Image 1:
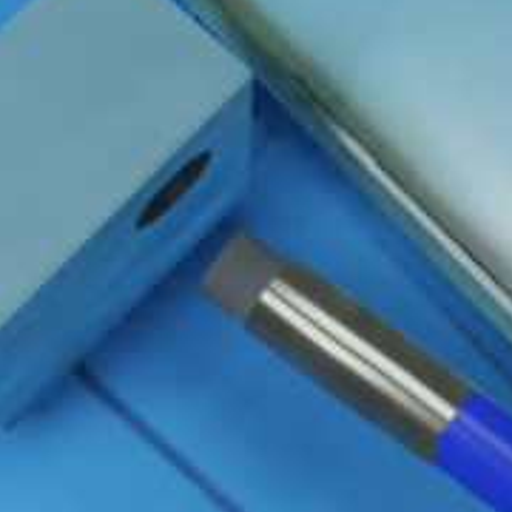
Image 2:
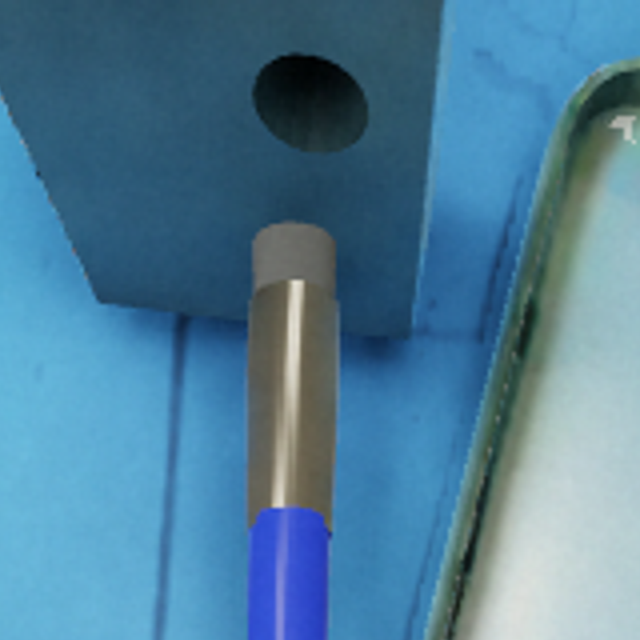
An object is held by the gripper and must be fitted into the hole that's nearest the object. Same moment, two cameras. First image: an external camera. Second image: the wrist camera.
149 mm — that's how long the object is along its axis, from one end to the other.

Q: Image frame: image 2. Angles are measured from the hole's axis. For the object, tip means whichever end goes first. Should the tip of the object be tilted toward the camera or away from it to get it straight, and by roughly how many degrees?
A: Toward the camera, 2.8°

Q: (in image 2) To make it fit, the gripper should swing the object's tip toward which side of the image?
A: Right

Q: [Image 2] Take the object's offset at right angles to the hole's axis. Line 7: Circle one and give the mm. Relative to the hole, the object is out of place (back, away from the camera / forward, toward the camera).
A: Back, away from the camera, 6.7 mm
